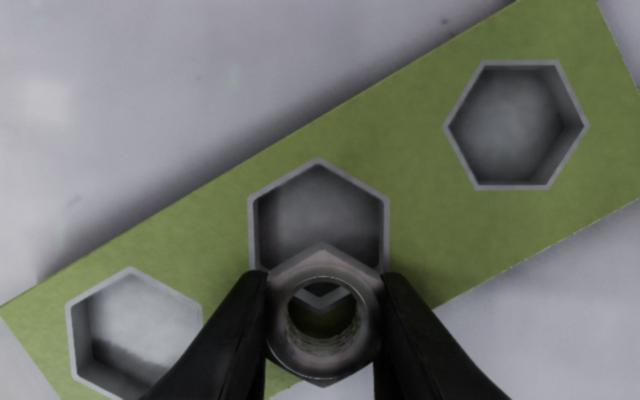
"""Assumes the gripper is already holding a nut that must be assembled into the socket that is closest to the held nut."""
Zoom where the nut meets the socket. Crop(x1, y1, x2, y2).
crop(100, 30, 470, 400)
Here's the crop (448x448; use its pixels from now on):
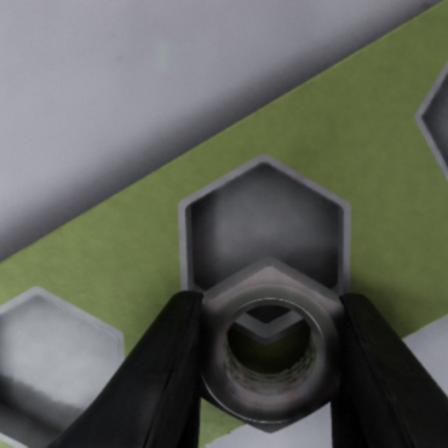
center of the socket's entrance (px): (265, 252)
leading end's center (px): (268, 330)
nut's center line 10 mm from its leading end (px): (269, 349)
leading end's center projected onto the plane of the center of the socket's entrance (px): (268, 325)
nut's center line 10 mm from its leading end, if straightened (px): (268, 354)
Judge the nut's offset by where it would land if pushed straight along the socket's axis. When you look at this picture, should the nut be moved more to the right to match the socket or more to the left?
left
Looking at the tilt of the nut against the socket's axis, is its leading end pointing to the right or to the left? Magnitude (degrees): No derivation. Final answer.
left, 1 degree
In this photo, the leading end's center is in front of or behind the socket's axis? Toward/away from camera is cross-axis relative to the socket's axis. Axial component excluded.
behind
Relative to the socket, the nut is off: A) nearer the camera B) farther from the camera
B
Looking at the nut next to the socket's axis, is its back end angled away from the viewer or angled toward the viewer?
toward
